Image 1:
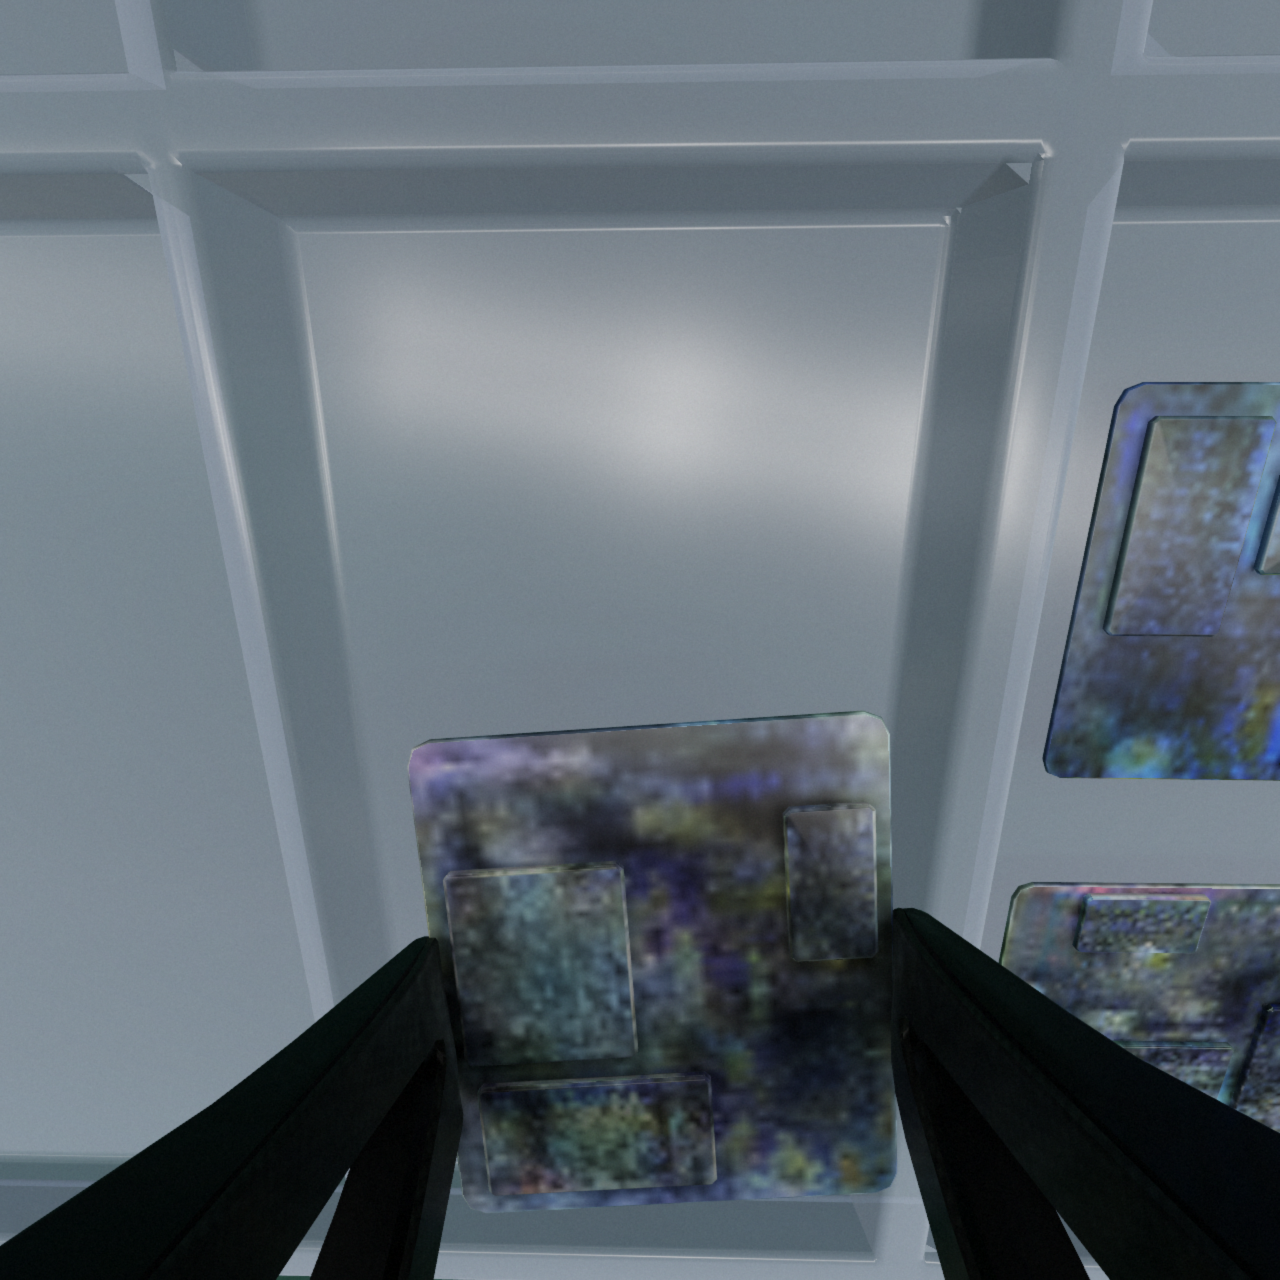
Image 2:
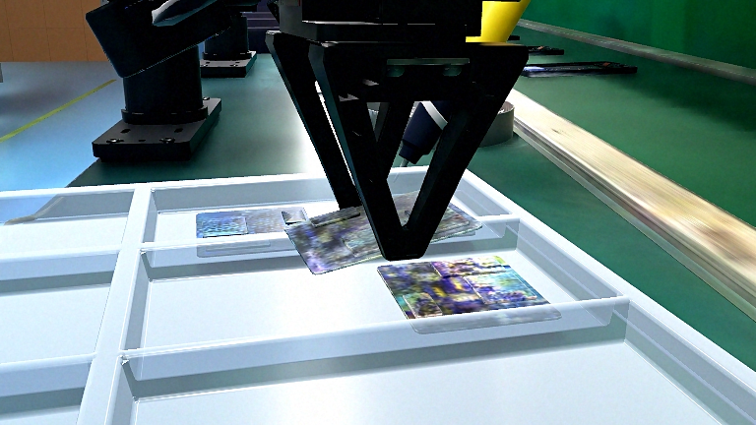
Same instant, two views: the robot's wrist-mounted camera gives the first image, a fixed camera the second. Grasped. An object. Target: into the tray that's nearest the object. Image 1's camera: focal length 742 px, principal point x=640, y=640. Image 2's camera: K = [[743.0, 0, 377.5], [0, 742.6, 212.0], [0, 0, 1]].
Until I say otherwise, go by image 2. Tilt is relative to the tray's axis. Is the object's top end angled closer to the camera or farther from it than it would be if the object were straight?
It's angled closer to the camera.
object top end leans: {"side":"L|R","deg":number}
{"side":"L","deg":10}
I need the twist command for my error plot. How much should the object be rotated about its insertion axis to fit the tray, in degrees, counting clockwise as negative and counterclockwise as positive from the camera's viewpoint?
-4°
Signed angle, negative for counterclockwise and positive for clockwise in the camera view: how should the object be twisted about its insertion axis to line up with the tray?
4°
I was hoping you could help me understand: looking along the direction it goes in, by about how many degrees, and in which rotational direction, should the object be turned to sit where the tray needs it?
4° clockwise
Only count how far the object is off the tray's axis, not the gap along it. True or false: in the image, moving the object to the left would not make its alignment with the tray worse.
True
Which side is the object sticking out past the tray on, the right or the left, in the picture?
right
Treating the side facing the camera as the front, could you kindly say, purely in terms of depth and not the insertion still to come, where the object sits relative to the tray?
Behind it
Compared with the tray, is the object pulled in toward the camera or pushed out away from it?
Pushed out
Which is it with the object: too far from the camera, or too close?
Too far from the camera, 7.7 mm.
